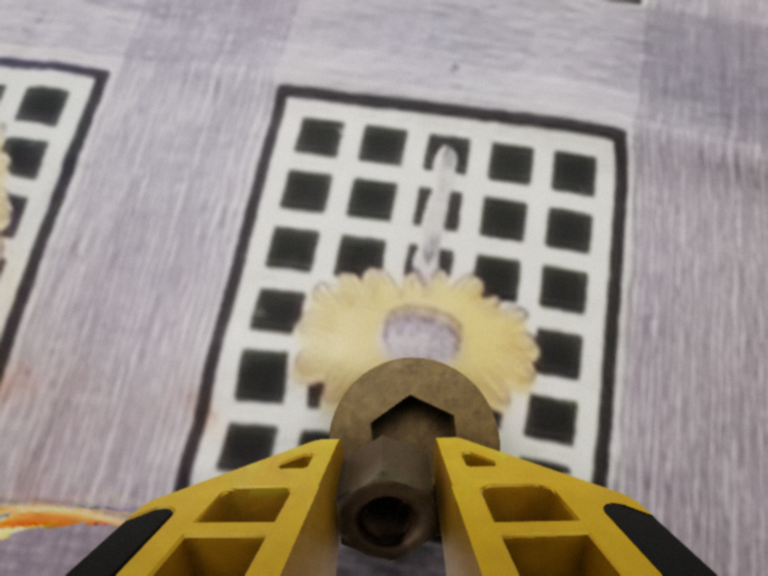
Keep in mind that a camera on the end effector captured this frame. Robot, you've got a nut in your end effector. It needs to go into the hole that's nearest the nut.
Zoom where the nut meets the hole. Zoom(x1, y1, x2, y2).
zoom(270, 280, 550, 560)
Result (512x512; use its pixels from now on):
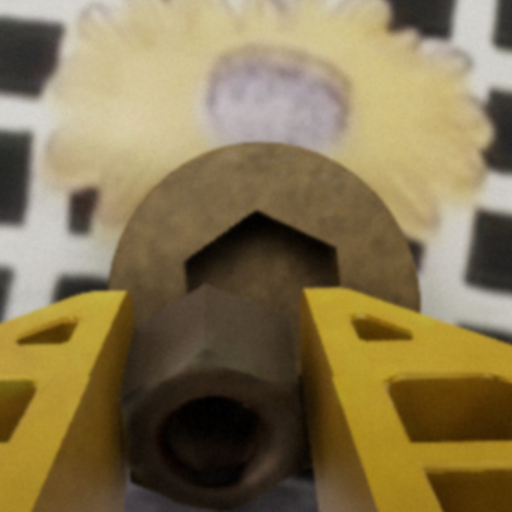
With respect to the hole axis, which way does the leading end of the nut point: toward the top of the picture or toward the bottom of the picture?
Up
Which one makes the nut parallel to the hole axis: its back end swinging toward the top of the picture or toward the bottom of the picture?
Up
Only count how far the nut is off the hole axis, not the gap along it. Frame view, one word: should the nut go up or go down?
up
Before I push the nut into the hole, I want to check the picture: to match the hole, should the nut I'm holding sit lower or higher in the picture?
higher
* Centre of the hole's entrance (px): (263, 300)
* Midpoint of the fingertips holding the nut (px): (212, 325)
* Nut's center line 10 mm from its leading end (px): (213, 420)
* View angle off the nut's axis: 37.6°
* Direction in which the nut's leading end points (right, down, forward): [0.01, -0.26, 0.97]
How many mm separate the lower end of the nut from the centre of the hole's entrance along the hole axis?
Unclear when looking along the axis: probably 0 to 8 mm. A side view would settle it.
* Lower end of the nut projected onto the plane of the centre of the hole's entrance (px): (213, 350)
